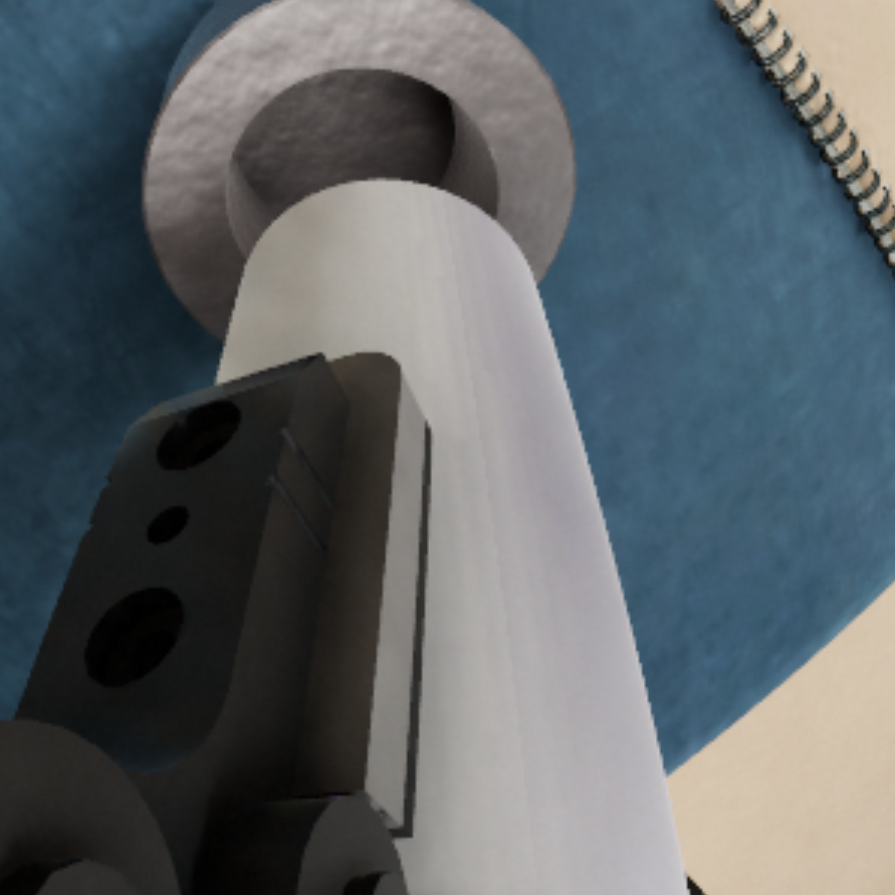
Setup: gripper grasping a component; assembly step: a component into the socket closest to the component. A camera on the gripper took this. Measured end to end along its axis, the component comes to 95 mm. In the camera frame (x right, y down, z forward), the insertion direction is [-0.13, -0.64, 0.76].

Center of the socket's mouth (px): [365, 201]
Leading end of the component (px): [390, 319]
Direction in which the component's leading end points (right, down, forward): [-0.01, -0.66, 0.75]
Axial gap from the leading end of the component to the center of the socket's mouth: 29.7 mm
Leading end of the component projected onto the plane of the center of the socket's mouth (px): [367, 236]
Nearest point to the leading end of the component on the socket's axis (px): [388, 278]

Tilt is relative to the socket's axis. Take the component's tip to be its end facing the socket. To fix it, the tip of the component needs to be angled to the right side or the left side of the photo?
It needs to be angled to the left side.

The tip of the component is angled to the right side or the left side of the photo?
It is angled to the right side.

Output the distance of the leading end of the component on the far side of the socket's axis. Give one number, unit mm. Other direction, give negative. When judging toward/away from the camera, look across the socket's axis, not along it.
7.0

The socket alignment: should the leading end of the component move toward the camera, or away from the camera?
Toward
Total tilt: 7°
